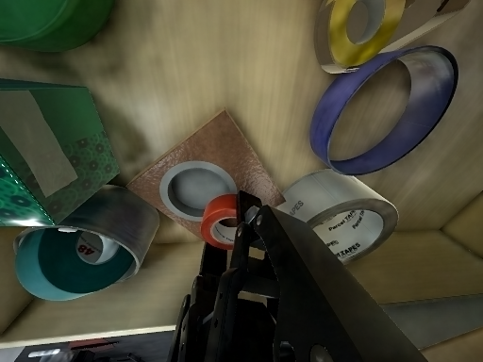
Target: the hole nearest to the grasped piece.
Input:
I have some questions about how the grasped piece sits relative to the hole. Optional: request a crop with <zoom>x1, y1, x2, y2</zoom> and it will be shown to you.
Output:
<zoom>100, 60, 320, 280</zoom>
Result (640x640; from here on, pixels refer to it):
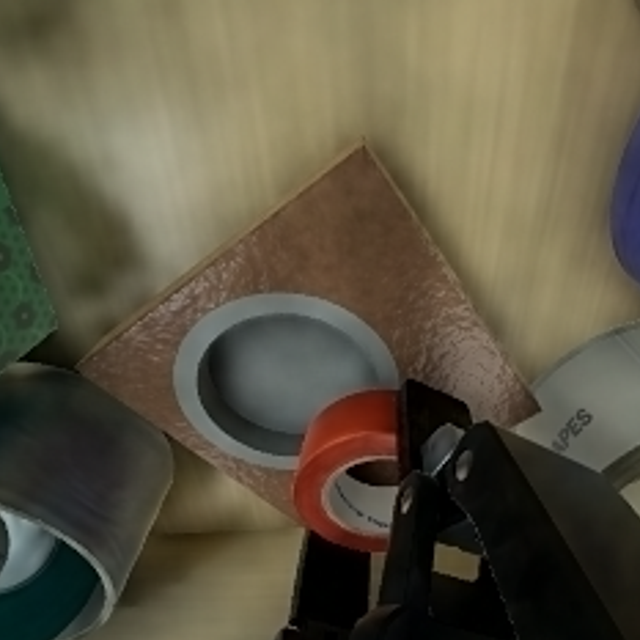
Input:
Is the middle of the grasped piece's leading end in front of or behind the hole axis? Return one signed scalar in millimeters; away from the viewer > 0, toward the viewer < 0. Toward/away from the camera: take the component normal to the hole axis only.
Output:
20.2
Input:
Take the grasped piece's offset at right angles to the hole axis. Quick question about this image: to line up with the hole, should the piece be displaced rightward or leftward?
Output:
It should be displaced leftward.
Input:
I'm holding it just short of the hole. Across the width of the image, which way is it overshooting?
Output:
To the right.
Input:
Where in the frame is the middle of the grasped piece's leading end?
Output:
(384, 452)
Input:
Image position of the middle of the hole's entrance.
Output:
(291, 392)
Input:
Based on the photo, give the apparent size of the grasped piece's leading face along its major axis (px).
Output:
160
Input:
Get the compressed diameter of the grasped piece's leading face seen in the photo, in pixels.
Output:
117
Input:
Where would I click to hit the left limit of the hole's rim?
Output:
(196, 389)
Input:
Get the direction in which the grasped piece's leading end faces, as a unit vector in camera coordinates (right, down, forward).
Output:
[-0.03, -0.53, 0.85]
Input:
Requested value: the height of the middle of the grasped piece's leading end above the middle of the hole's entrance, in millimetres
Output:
4.8
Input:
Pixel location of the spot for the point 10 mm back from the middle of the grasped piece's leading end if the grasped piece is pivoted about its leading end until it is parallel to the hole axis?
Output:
(386, 476)
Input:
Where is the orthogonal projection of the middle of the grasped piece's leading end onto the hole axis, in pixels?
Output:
(289, 402)
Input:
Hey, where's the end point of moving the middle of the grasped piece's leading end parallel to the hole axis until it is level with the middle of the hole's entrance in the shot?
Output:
(384, 442)
